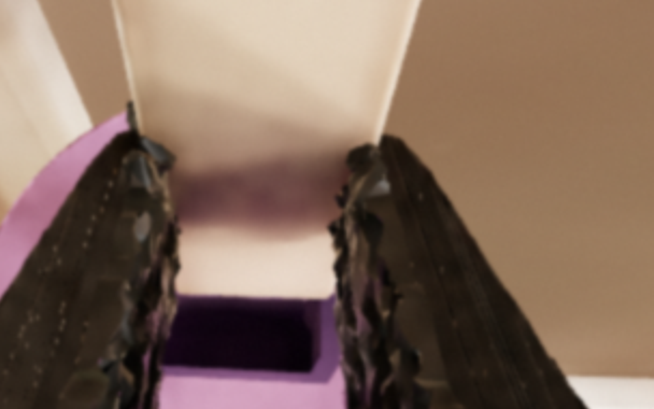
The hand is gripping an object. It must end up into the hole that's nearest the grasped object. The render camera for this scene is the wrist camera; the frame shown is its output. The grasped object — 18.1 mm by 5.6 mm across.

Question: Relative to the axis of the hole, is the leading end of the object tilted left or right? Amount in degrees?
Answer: left, 1°
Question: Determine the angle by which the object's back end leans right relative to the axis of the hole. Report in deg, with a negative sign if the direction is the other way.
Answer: 1
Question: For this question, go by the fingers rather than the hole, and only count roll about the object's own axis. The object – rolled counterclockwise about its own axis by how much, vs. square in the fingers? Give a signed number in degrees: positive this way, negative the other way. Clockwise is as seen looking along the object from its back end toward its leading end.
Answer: -1
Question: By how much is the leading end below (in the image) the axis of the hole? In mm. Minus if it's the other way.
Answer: -2.3
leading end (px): (253, 270)
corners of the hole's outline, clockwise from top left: (126, 265), (321, 274), (321, 373), (115, 363)
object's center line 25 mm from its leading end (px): (256, 188)
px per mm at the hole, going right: 8.4
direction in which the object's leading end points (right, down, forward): [0.02, 0.54, 0.84]
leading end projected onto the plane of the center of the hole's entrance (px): (253, 298)
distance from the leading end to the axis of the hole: 4.6 mm
